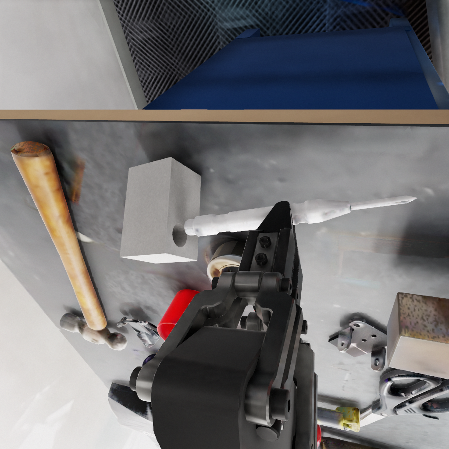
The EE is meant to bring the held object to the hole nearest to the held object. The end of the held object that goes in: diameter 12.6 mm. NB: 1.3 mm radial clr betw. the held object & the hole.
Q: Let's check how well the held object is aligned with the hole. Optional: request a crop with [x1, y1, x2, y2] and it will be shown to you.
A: [150, 180, 260, 290]
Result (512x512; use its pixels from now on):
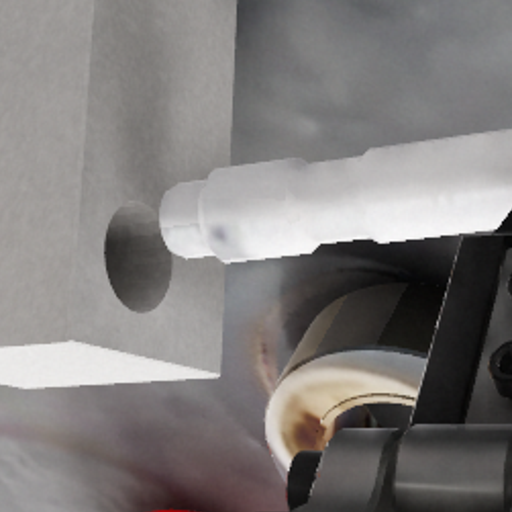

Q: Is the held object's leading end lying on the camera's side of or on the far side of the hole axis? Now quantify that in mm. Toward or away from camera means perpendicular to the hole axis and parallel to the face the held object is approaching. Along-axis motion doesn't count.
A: 2 mm to the far side

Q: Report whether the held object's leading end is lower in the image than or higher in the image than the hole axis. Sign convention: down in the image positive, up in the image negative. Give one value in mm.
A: -4

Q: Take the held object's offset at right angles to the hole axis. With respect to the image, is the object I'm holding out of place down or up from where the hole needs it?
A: up

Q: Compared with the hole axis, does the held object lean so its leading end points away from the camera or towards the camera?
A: towards
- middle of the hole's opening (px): (139, 256)
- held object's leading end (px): (171, 222)
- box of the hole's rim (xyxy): [104, 200, 172, 313]
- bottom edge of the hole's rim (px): (145, 313)
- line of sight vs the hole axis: 53°
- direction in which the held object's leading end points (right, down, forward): [-0.94, 0.12, 0.33]
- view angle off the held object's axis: 64°
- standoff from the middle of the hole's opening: 5 mm
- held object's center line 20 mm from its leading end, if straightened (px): (297, 207)
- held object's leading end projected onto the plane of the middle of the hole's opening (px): (144, 225)
